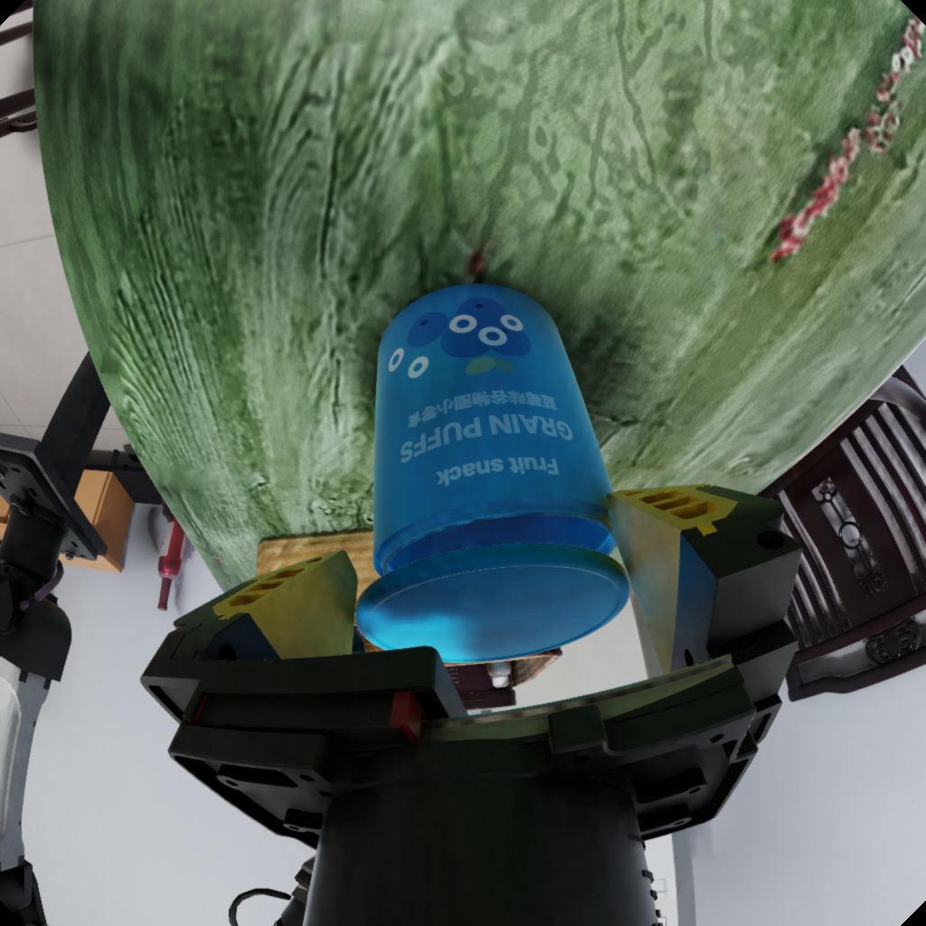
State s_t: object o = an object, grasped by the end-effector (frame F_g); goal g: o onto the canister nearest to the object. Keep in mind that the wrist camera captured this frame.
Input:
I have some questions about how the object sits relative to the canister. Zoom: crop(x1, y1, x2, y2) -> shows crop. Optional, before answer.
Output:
crop(230, 380, 760, 910)
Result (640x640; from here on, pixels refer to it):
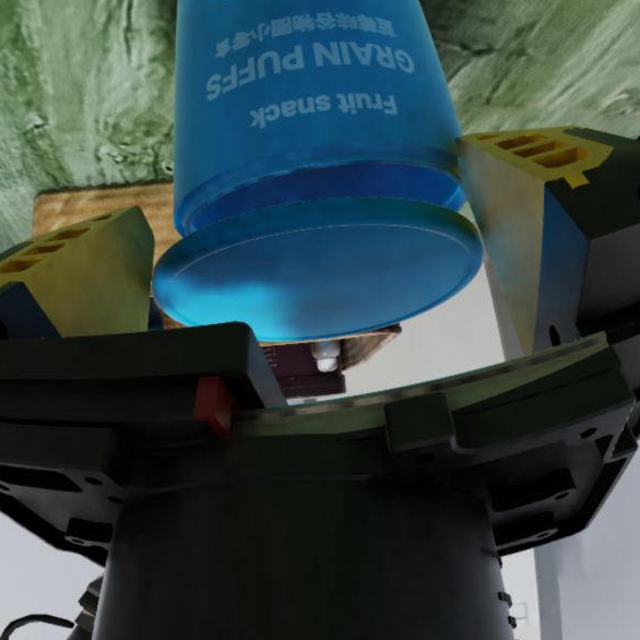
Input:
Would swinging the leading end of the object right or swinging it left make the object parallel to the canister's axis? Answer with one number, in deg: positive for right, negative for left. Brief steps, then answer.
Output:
Leading end at (319, 280)
10 mm back along its center line: (322, 311)
If it were straight, that would be at (323, 312)
The difference has a component of 0.1 px left
At about 3.35 px/mm, that's 0.1 / 3.35 = 0.0 mm
Its back end leans asin(0.0 / 10) = 0° that way
Answer: 0
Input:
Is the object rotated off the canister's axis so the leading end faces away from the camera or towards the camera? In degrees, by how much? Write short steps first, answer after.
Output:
If it were straight, the object would be seen about 76° from end-on
It's seen about 68° from end-on
Its back end leans 76 - 68 = 8° towards the camera, so its leading end points away from the camera
Answer: 8 deg away
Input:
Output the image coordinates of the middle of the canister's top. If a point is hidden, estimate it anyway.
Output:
(328, 226)
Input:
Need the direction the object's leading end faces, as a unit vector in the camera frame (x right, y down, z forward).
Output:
[-0.07, -0.75, 0.66]
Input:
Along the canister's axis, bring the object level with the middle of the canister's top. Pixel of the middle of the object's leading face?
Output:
(312, 230)
